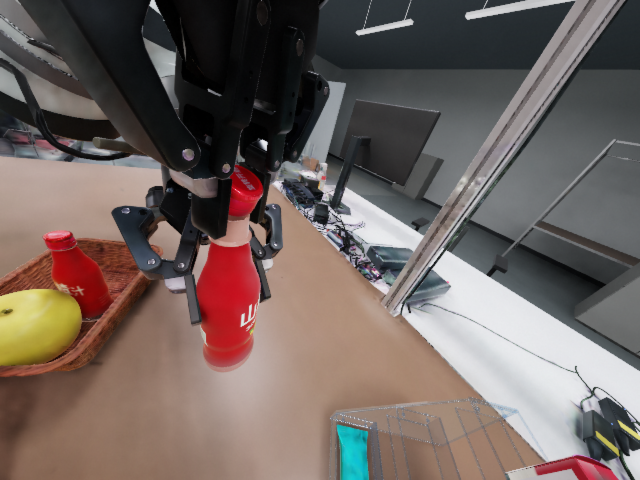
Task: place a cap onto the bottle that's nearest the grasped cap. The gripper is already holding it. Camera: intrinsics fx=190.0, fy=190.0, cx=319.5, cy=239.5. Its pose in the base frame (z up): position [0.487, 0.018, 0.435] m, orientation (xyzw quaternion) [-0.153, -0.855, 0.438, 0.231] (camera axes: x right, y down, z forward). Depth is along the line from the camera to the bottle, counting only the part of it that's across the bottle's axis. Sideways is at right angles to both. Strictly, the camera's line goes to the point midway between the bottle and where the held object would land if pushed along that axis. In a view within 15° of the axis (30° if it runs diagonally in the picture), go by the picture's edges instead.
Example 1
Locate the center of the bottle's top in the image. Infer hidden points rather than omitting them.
(231, 212)
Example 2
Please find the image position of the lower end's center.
(231, 200)
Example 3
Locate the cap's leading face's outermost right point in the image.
(252, 206)
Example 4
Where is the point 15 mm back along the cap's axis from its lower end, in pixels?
(240, 183)
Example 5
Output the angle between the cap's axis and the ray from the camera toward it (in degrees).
48.9°
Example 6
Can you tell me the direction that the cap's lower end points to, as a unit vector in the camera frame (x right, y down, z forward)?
[-0.62, 0.55, 0.57]
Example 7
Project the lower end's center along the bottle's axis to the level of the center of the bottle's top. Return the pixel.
(231, 212)
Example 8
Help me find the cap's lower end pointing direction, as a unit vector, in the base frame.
[0.25, -0.36, -0.90]
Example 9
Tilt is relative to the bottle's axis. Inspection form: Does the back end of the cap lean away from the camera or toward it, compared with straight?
The back end leans 19.5° toward the camera.
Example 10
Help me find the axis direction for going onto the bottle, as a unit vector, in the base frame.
[0.00, 0.00, -1.00]
